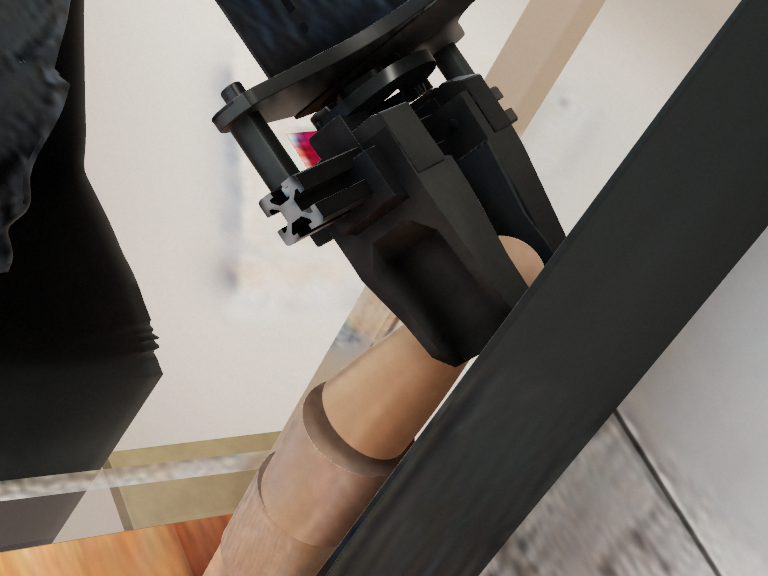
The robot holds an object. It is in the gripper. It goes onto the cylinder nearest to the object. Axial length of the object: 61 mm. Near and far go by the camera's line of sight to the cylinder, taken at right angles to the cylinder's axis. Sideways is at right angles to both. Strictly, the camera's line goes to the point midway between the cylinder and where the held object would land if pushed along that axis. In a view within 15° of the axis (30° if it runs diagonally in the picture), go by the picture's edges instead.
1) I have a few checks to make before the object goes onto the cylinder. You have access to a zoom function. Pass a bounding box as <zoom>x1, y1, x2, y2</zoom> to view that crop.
<zoom>200, 150, 560, 510</zoom>
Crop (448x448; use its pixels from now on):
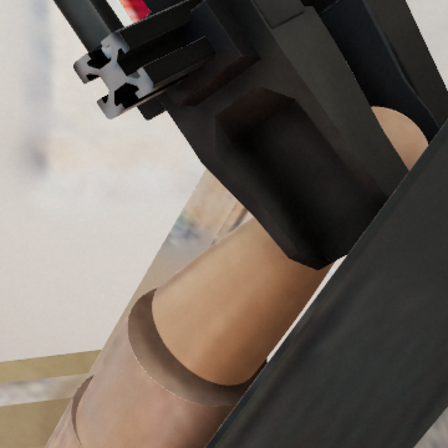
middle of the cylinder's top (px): [198, 343]
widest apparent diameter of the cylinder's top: 151 px
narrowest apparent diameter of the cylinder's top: 107 px
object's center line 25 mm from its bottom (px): [283, 253]
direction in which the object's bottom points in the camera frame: [-0.58, 0.61, 0.54]
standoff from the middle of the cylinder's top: 3.4 mm
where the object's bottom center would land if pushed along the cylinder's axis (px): [198, 342]
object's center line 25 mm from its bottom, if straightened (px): [256, 247]

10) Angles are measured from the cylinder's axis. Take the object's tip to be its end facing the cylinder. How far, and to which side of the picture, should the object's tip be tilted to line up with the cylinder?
11° to the right

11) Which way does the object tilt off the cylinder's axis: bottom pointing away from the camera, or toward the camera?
toward
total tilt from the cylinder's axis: 13°
